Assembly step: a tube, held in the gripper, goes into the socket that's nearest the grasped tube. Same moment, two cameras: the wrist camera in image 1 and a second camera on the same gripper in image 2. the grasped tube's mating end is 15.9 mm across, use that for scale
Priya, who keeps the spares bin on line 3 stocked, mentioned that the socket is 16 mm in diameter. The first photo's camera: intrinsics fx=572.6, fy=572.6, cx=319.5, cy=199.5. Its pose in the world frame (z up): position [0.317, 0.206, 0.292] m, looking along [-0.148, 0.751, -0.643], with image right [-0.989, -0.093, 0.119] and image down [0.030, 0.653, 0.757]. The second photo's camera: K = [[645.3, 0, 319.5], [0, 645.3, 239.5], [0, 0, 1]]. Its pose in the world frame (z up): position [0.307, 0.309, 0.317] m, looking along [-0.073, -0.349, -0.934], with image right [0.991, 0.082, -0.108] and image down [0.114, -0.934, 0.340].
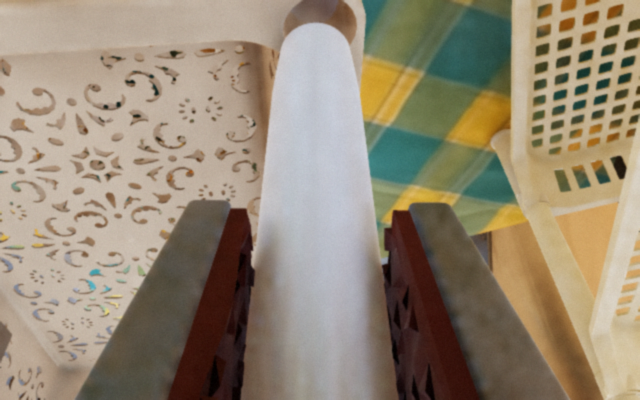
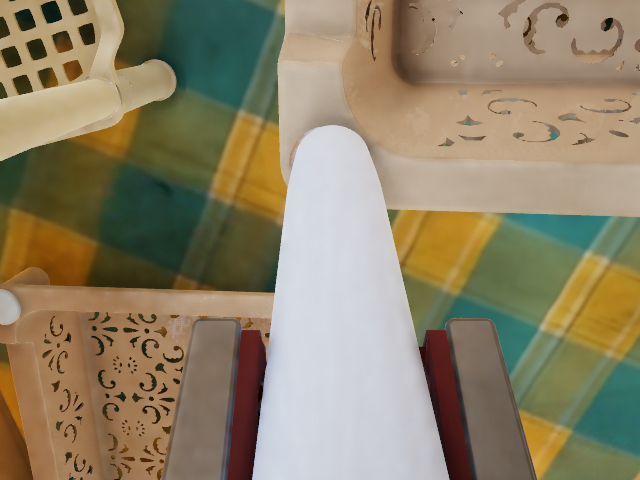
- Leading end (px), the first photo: (315, 55)
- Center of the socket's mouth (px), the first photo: (320, 29)
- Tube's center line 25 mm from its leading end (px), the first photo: (316, 120)
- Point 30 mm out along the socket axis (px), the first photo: (339, 120)
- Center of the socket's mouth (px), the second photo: (327, 164)
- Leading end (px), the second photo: (332, 160)
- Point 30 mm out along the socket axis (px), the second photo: (309, 205)
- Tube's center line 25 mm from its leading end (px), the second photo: (335, 213)
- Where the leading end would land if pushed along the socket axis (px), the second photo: (335, 154)
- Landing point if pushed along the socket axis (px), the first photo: (312, 38)
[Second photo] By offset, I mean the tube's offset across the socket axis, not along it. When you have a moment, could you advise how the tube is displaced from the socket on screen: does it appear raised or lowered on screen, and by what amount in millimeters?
Raised, 2 mm
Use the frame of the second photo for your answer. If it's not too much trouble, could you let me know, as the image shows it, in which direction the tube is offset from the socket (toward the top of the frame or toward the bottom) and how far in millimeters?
Toward the top of the frame, 2 mm
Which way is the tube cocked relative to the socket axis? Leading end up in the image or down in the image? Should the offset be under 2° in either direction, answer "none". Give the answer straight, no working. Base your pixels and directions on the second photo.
Up
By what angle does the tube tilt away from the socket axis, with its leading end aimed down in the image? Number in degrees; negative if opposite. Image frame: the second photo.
-8
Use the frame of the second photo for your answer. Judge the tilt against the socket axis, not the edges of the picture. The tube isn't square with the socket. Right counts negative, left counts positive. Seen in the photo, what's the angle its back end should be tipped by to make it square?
6°
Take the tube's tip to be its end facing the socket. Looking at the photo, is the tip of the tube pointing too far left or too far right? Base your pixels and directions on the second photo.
It's pointing too far left.
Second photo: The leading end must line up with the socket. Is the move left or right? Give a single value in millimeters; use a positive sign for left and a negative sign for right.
2
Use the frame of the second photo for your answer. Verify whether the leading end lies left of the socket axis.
No
